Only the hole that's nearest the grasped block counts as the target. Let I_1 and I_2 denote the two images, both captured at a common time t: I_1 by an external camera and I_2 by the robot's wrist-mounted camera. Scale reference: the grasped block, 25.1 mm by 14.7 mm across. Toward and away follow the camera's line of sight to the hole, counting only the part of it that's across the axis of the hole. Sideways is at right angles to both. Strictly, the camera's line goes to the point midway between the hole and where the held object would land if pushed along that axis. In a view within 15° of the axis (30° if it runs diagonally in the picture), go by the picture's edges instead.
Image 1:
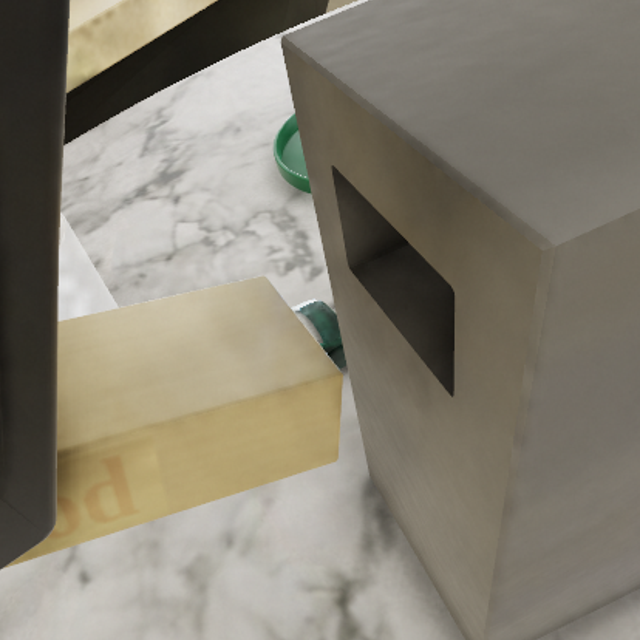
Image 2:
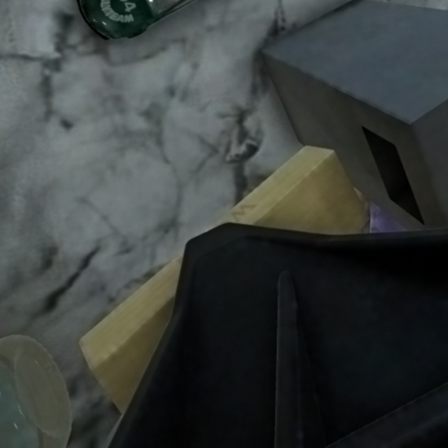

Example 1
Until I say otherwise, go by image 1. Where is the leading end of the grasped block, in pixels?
(300, 361)

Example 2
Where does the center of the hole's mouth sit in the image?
(389, 276)

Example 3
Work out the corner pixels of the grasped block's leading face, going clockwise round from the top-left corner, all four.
(265, 273), (345, 373), (340, 462), (269, 353)

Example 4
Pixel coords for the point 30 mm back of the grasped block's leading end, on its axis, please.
(76, 422)

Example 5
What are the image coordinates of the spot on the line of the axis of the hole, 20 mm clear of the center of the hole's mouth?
(240, 342)

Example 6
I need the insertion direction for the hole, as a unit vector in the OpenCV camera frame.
[0.91, -0.41, 0.06]

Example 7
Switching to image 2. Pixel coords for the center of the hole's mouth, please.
(392, 174)

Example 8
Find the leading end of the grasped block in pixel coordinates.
(337, 180)

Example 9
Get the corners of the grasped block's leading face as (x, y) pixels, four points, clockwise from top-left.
(305, 144), (334, 149), (370, 219), (340, 209)

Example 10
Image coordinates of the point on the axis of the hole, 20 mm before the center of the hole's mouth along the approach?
(337, 212)

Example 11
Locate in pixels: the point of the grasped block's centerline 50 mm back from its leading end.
(203, 310)

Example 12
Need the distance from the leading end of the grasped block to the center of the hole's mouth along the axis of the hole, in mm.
13.3 mm

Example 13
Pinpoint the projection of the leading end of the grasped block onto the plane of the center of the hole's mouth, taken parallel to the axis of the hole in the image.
(372, 157)

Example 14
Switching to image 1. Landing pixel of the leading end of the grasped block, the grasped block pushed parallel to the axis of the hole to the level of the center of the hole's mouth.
(388, 322)

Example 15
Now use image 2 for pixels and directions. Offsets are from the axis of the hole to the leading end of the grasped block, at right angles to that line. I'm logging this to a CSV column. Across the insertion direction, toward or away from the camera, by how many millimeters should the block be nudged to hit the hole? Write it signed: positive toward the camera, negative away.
6.9

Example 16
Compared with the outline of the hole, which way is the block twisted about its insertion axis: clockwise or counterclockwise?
It's twisted counterclockwise.

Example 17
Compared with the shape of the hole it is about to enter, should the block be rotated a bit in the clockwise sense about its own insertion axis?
Yes

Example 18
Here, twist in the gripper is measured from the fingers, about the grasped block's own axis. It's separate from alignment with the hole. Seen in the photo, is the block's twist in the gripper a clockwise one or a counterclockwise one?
It's a counterclockwise twist.

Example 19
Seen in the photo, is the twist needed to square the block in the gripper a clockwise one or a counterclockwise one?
It's a clockwise twist.

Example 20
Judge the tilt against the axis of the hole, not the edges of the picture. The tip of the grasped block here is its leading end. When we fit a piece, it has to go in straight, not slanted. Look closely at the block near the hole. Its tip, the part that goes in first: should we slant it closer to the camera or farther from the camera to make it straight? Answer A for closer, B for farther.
A

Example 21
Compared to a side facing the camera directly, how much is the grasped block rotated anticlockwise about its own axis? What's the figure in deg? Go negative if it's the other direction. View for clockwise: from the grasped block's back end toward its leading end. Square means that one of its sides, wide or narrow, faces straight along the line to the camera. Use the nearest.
-31

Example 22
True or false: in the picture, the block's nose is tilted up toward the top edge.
True

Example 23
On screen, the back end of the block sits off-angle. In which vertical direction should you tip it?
Up

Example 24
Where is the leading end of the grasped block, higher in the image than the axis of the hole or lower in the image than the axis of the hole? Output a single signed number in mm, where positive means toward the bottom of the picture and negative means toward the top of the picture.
-7.2

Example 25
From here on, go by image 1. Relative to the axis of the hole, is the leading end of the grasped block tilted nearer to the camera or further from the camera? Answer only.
further

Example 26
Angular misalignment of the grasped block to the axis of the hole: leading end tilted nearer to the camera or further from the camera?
further

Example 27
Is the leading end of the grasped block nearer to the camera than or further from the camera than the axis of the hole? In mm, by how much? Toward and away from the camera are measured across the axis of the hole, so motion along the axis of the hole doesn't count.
further, 8.4 mm

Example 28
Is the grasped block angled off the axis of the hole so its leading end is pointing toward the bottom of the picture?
yes

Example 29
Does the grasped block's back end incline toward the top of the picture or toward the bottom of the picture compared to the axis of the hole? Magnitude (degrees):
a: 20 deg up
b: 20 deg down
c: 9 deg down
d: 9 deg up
d
